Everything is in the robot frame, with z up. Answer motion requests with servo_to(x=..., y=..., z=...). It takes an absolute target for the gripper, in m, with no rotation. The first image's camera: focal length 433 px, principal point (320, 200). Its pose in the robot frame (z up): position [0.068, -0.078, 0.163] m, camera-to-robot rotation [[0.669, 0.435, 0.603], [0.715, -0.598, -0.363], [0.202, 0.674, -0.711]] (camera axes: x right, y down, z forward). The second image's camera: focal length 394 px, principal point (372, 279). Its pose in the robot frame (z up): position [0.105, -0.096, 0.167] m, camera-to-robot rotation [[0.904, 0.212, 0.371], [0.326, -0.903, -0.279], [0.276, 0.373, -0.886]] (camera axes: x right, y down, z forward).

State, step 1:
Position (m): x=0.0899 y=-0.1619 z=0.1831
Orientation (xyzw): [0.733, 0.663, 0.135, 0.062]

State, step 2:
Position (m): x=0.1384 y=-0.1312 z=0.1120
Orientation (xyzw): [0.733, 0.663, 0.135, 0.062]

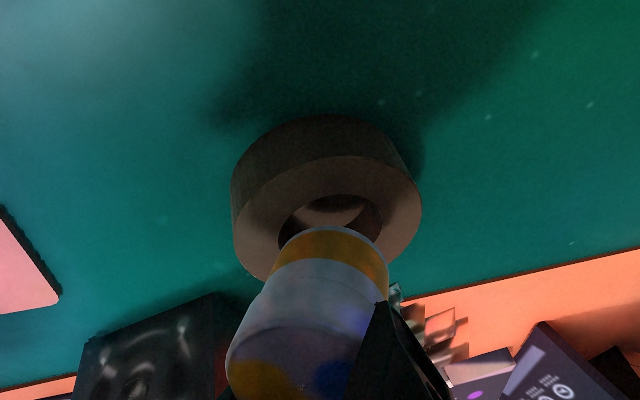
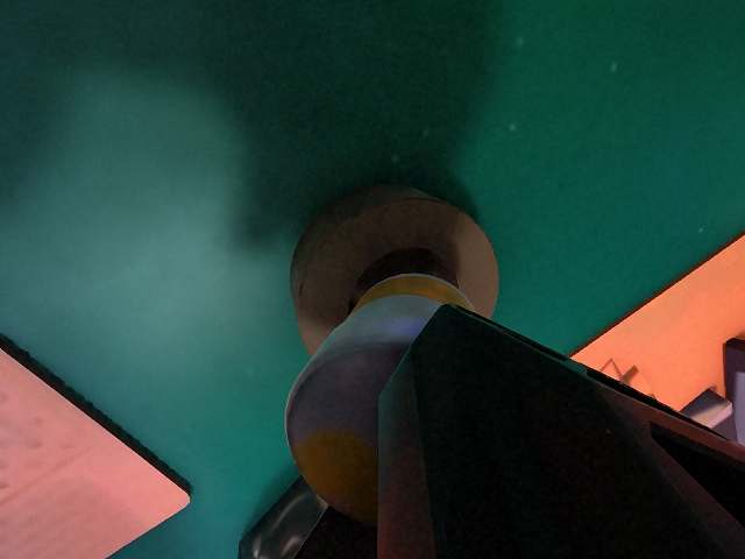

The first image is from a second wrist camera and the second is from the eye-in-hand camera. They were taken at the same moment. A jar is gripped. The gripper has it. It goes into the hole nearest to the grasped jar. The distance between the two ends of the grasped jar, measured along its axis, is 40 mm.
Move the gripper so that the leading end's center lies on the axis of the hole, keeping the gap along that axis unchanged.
servo_to(x=0.1413, y=-0.1298, z=0.1120)
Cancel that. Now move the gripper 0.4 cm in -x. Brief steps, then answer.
Now at x=0.1384 y=-0.1312 z=0.1120
Move by x=-0.0040 y=0.0000 z=0.0000
x: 0.1384 - 0.0040 = 0.1344
y: -0.1312 + 0.0000 = -0.1312
z: 0.1120 + 0.0000 = 0.1120
=> servo_to(x=0.1344, y=-0.1312, z=0.1120)
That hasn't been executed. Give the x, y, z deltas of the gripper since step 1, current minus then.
x=0.0485 y=0.0307 z=-0.0711
